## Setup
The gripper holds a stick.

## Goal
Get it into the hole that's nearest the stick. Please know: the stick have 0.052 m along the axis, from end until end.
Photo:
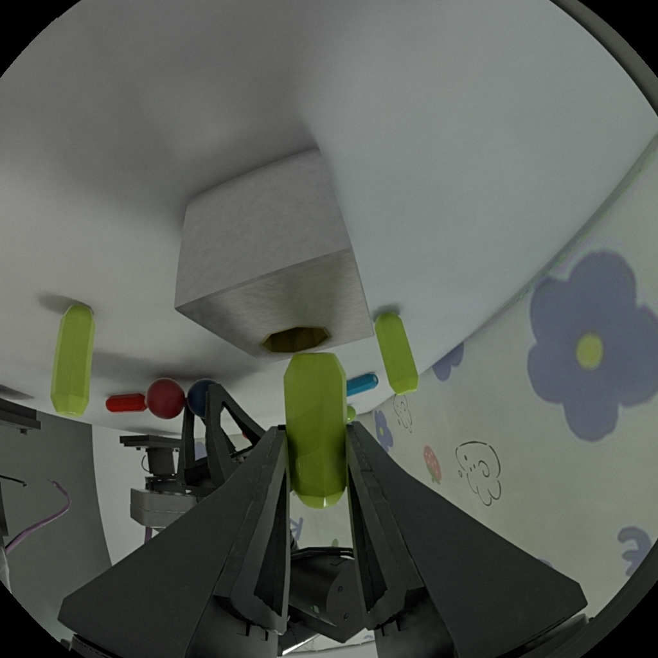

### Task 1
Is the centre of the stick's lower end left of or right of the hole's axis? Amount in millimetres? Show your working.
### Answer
Leading end at (314, 353), hole at (295, 341)
Gap along the axis ≈ 5.1 mm
Pushed straight in, it lands at (311, 338)
Its miss has a component of 16.3 px right
Scale that way ≈ 3.13 px/mm
Offset = 16.3 / 3.13 = 5.2 mm
Answer: right, 5.2 mm
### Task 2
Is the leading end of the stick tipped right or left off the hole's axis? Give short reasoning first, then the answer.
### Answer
Leading end at (314, 353)
50 mm back along its center line: (320, 494)
If it were straight, that would be at (346, 513)
The difference has a component of 21.9 px left
At about 3.15 px/mm, that's 21.9 / 3.15 = 7.0 mm
Its back end leans asin(7.0 / 50) = 8° that way, so its leading end points right
Answer: right
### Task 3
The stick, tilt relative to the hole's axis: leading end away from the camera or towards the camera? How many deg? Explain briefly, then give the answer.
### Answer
If it were straight, the stick would be seen about 72° from end-on
It's seen about 93° from end-on
Its back end leans 93 - 72 = 21° away from the camera, so its leading end points towards the camera
Answer: towards, 21°
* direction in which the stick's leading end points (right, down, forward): [-0.03, -1.00, 0.03]
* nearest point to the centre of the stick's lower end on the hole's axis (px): (297, 356)
